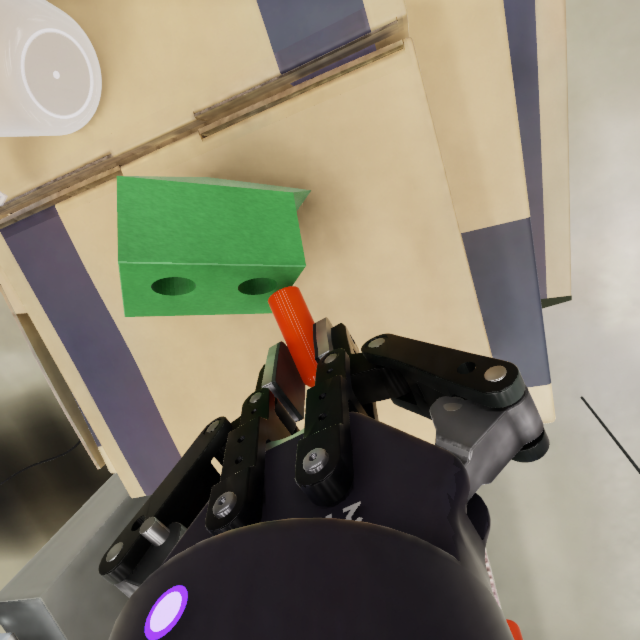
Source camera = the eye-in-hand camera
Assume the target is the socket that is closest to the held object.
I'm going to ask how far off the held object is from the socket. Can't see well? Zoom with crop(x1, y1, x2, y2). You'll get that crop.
crop(220, 250, 390, 420)
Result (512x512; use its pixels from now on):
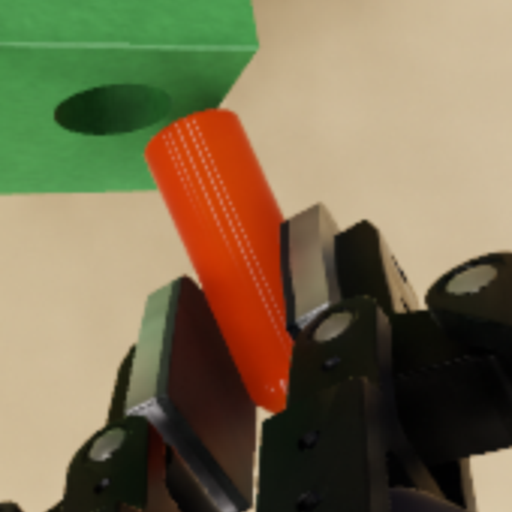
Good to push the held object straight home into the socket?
No. Tilt the held object's rear end 14° left, pivoting on its leading end. Move the held object 11.7 mm left. Then guide it straight in.
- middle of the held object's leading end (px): (191, 135)
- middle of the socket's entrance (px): (114, 110)
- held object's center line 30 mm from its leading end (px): (264, 299)
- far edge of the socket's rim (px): (119, 134)
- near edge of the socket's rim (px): (108, 85)
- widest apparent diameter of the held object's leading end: 103 px
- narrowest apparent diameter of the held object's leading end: 40 px
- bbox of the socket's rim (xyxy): [54, 83, 173, 135]
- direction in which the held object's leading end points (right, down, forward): [-0.40, -0.86, 0.31]
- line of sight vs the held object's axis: 67°
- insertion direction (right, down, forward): [-0.17, -0.93, 0.32]
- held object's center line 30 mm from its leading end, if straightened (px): (218, 313)
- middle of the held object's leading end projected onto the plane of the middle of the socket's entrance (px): (185, 101)
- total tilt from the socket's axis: 14°
